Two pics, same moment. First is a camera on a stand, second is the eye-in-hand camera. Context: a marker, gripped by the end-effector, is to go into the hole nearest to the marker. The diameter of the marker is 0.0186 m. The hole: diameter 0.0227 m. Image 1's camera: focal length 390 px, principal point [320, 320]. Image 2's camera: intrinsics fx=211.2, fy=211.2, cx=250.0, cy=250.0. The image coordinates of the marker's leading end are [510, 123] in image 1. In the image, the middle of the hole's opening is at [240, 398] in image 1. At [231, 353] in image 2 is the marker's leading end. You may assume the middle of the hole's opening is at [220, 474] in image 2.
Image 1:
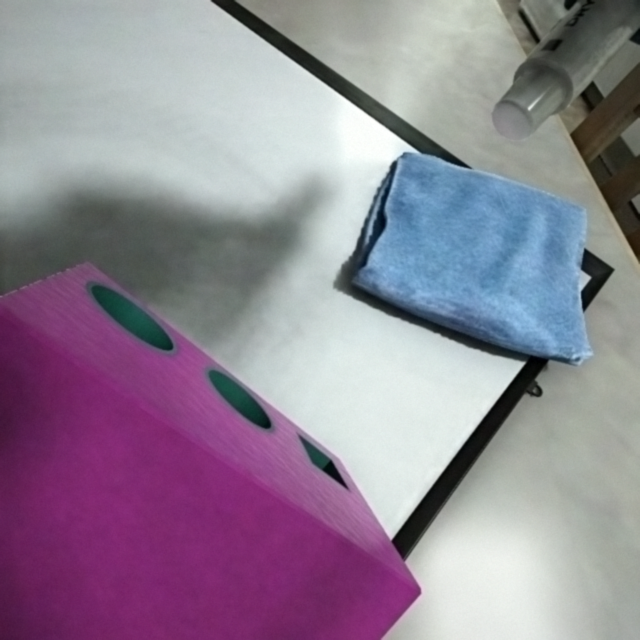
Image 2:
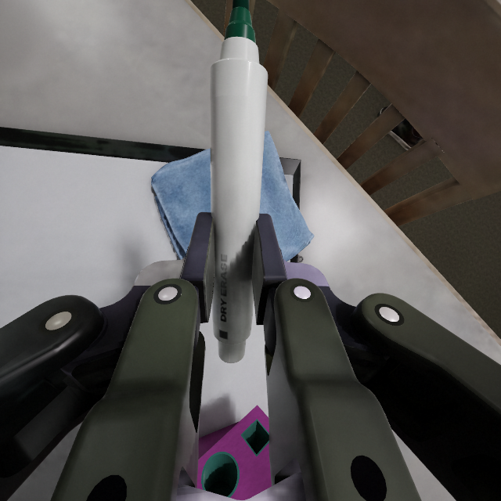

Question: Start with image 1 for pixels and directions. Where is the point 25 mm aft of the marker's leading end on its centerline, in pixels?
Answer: [565, 61]
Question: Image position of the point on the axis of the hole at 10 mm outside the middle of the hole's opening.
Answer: [265, 371]
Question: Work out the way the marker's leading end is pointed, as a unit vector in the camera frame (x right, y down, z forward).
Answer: [-0.67, 0.74, -0.07]
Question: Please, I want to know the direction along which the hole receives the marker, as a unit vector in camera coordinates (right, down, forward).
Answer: [-0.68, 0.73, -0.04]
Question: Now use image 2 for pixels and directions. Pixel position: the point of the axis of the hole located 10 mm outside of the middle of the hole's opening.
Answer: [221, 466]
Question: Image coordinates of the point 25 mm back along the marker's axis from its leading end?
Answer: [232, 310]
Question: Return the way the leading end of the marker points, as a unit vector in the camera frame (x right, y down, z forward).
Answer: [-0.05, 0.94, 0.33]
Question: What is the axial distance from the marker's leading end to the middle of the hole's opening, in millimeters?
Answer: 107.7
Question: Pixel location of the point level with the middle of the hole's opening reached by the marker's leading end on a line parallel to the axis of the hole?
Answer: [224, 475]
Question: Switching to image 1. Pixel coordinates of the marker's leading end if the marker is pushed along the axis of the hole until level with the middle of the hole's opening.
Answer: [246, 405]
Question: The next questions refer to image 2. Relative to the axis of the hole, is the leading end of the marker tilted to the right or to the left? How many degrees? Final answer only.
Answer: 1° right
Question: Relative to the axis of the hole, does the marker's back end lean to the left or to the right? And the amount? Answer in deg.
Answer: 1° left
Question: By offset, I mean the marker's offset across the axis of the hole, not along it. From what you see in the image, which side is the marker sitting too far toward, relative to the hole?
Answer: The right
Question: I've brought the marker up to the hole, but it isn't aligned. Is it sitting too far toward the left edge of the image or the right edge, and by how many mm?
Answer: The right edge, 2.7 mm
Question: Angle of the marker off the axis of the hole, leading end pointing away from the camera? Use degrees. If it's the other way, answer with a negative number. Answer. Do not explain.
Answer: -1
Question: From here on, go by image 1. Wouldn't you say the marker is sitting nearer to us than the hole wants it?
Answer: Yes
